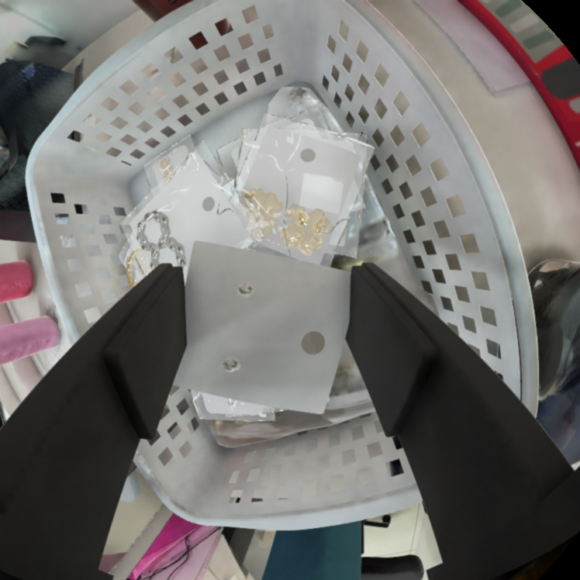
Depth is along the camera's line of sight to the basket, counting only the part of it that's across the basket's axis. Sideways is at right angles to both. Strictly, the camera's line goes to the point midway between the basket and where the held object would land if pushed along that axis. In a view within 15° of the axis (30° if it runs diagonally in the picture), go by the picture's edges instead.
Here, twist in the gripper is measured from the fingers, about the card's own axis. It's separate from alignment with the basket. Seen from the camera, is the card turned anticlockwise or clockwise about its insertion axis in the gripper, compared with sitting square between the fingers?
Clockwise

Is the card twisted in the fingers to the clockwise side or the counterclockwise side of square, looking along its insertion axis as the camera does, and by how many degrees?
the clockwise side, 11.8 degrees

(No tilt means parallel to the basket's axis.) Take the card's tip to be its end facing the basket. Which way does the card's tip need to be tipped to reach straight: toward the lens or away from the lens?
Toward the lens, by 13.9°.

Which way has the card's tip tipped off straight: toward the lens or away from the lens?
Away from the lens, by 13.9°.

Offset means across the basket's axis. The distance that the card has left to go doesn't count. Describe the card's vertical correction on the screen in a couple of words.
Move it up

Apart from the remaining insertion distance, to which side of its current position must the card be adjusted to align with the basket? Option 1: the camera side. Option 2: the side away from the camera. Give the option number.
2

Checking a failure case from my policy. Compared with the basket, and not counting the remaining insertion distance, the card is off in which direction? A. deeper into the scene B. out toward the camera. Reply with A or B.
B

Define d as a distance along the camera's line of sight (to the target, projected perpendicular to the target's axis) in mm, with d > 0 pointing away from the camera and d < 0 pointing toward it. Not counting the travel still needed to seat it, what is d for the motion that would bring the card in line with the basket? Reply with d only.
4.9
